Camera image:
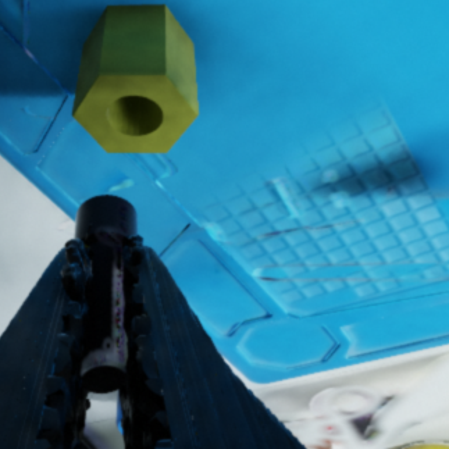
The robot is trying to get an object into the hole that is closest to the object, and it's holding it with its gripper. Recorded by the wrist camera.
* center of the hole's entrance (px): [134, 116]
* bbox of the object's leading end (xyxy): [76, 194, 137, 240]
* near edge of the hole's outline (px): [136, 95]
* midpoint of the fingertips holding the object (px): [107, 274]
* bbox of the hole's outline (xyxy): [106, 95, 163, 135]
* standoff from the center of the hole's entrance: 28 mm
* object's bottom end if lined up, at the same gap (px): [129, 232]
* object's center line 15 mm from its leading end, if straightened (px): [99, 304]
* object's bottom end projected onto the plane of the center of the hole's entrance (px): [116, 102]
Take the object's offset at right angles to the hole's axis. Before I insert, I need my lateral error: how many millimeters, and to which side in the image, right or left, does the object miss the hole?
4 mm, left
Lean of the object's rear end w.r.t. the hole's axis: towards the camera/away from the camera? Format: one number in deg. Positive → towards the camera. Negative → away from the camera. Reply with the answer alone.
10.1
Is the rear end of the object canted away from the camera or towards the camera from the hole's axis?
towards
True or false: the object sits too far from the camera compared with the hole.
False
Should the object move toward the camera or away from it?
away
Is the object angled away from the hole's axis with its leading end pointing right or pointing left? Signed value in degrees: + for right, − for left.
-3.2
